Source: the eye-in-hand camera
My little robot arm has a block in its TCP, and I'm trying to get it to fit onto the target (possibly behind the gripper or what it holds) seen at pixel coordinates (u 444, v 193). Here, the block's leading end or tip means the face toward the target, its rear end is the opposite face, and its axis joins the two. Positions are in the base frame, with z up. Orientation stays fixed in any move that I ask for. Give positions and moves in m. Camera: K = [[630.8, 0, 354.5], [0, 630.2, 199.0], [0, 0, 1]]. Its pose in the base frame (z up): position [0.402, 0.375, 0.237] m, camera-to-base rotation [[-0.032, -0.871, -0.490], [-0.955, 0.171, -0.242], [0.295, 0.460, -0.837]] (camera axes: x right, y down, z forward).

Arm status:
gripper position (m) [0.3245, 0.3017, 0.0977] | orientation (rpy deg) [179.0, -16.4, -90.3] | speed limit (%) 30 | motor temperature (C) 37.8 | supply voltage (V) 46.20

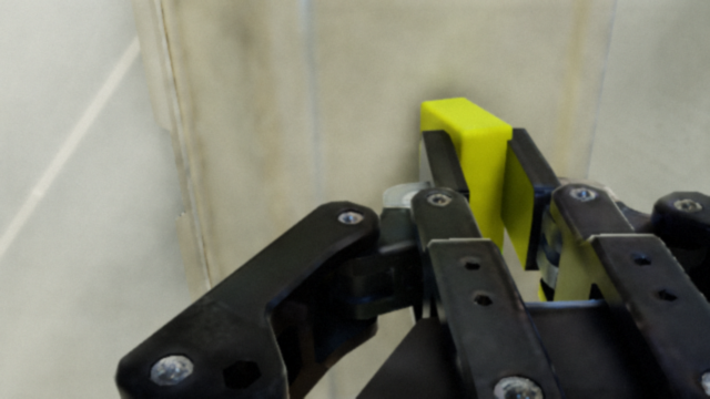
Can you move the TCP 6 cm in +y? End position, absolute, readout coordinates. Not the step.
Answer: [0.3245, 0.3617, 0.0977]
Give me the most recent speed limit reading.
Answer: 30%
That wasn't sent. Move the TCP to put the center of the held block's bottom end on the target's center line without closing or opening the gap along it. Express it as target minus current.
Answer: [-0.0043, -0.0041, 0.0000]
